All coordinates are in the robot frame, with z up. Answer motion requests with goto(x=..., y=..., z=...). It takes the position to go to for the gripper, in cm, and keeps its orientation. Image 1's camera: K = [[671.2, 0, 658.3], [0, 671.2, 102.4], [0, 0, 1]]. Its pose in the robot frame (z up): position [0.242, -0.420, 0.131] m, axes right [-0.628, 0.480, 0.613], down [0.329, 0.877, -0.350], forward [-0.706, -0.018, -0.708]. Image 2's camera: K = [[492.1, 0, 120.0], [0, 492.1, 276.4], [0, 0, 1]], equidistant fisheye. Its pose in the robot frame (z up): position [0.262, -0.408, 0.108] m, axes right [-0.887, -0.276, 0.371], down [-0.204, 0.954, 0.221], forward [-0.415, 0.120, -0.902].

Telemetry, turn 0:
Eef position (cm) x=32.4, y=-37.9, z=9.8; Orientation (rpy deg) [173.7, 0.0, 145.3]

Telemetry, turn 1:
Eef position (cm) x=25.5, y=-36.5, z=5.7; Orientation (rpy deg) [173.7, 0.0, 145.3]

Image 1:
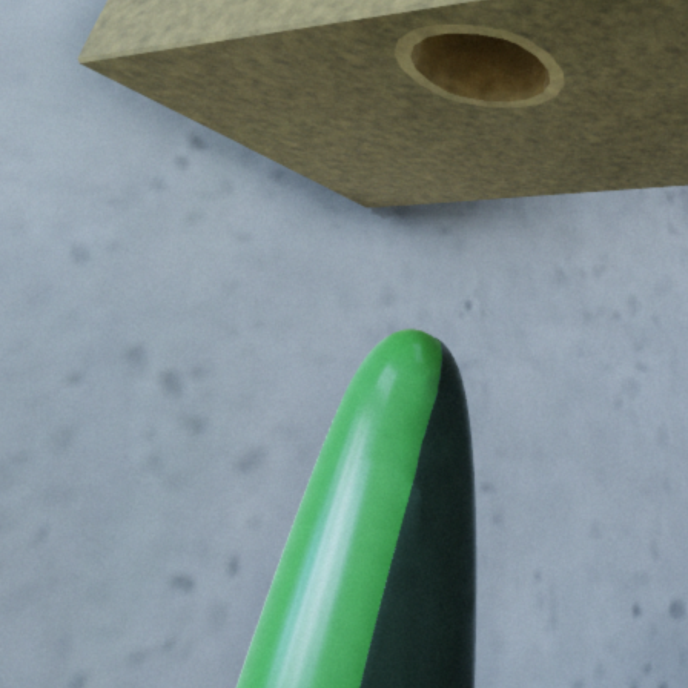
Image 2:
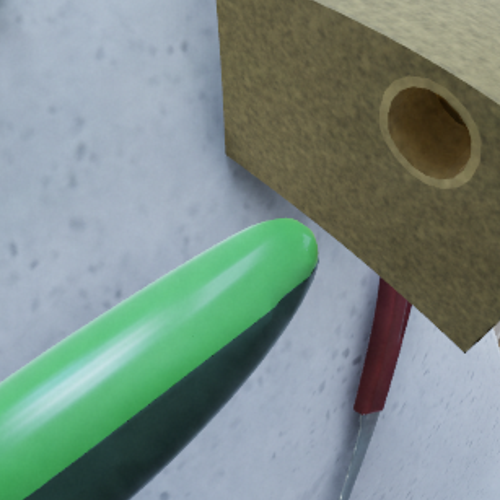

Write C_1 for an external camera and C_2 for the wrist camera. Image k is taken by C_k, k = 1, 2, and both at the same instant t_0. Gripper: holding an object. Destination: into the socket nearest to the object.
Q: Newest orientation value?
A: [173.7, 0.0, 145.3]
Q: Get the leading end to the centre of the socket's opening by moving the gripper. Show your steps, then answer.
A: Now at x=25.5, y=-36.5, z=5.7
Move by x=-2.0, y=-2.2, z=0.1
x: 25.5 - 2.0 = 23.5
y: -36.5 - 2.2 = -38.7
z: 5.7 + 0.1 = 5.8
Answer: goto(x=23.5, y=-38.7, z=5.8)
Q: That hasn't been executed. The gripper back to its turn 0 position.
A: goto(x=32.4, y=-37.9, z=9.8)
